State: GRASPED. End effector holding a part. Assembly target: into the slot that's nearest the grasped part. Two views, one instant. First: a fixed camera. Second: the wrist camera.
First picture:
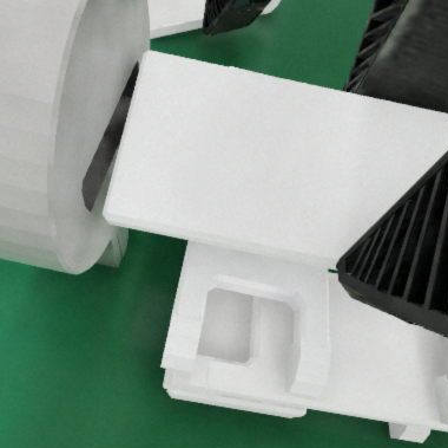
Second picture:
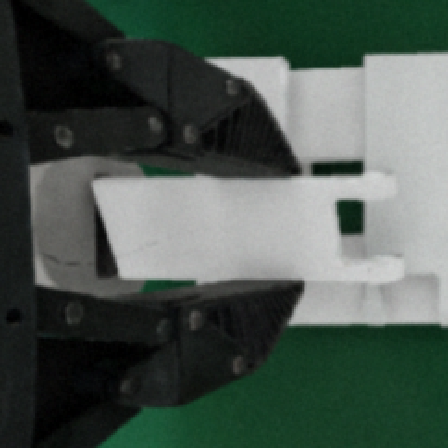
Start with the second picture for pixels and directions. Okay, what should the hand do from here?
Roll the part 21 degrees clockwise, as seen from its tail end. Shift the part 1 mm up in the image. Then push it straight in.
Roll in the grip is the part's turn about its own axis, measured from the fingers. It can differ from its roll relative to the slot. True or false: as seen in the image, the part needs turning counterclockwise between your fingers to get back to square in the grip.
False
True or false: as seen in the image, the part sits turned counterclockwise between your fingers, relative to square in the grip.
True
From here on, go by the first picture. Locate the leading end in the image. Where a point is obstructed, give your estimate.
(126, 137)
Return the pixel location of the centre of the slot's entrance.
(115, 131)
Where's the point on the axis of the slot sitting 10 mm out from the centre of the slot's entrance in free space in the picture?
(161, 142)
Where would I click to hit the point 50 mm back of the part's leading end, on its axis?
(356, 185)
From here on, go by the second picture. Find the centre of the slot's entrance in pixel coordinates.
(106, 226)
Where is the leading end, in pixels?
(113, 228)
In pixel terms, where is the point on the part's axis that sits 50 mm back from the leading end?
(241, 229)
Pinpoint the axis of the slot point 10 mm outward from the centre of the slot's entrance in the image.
(132, 226)
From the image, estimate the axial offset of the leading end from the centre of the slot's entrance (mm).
3 mm
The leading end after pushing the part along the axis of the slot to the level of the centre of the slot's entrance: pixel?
(106, 228)
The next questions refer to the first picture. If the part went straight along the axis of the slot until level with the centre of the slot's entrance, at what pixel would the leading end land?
(113, 134)
